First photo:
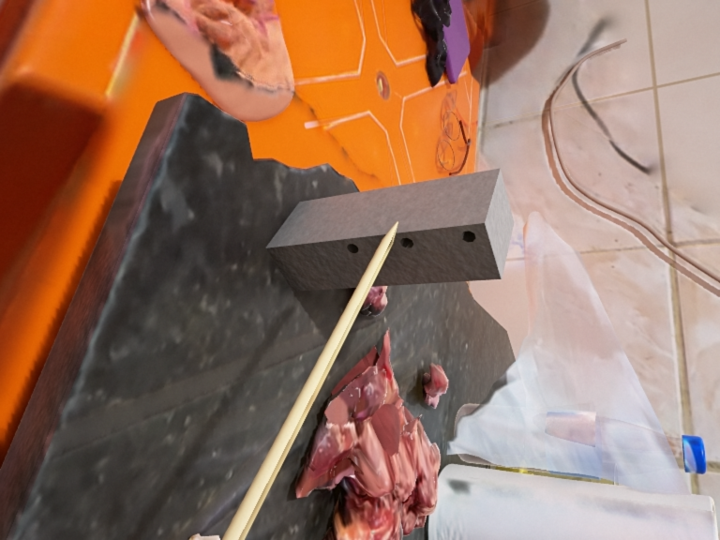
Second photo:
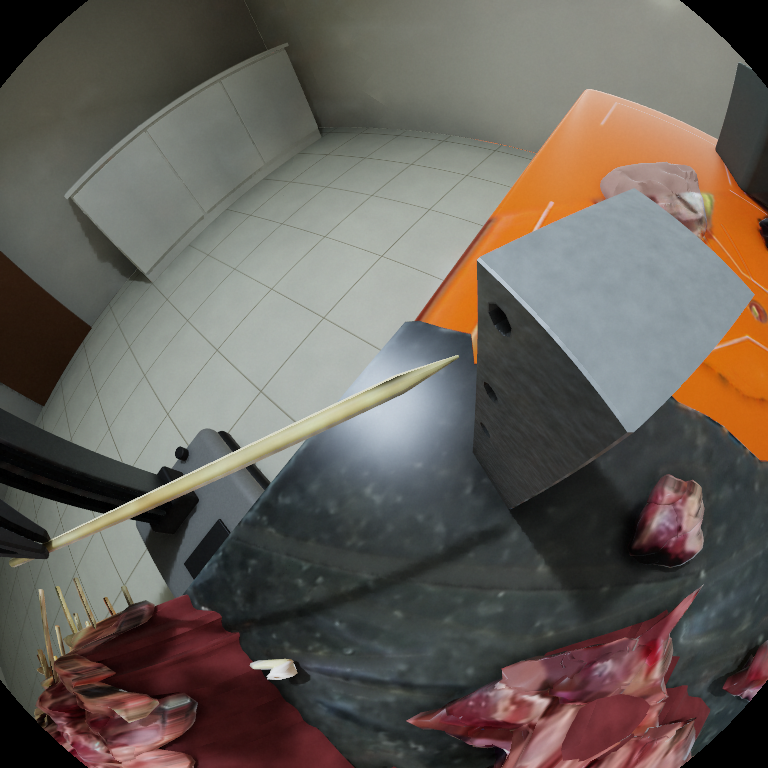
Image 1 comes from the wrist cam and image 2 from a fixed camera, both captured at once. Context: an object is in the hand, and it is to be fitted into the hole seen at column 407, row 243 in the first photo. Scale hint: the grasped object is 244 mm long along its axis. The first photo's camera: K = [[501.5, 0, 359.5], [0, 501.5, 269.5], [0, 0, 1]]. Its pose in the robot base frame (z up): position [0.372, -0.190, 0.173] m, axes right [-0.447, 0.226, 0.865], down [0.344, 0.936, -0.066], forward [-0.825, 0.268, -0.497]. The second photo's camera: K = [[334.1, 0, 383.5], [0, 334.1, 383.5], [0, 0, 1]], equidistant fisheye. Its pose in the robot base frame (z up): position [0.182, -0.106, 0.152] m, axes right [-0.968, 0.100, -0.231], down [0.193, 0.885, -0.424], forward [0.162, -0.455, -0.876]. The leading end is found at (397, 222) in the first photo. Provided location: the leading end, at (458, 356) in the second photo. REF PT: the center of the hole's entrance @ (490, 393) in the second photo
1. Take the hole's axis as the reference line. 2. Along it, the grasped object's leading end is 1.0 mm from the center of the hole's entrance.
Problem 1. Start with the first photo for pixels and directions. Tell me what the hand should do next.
Swing the object's back end 4 degrees away from the camera, pivoting on its leading end. Shift the object 7.7 mm right and 9.8 mm away from the camera. Then push it straight in.
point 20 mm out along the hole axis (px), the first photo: (394, 272)
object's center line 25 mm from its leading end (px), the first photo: (380, 255)
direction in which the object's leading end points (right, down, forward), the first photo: [0.33, -0.60, 0.73]
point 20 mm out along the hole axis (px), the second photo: (416, 437)
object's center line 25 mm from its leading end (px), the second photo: (366, 400)
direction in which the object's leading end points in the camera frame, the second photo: [0.90, -0.43, 0.01]
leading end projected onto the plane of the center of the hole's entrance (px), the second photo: (462, 354)
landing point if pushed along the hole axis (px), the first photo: (398, 220)
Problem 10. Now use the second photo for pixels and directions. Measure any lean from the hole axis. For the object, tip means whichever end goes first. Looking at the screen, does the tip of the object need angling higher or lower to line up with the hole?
Higher
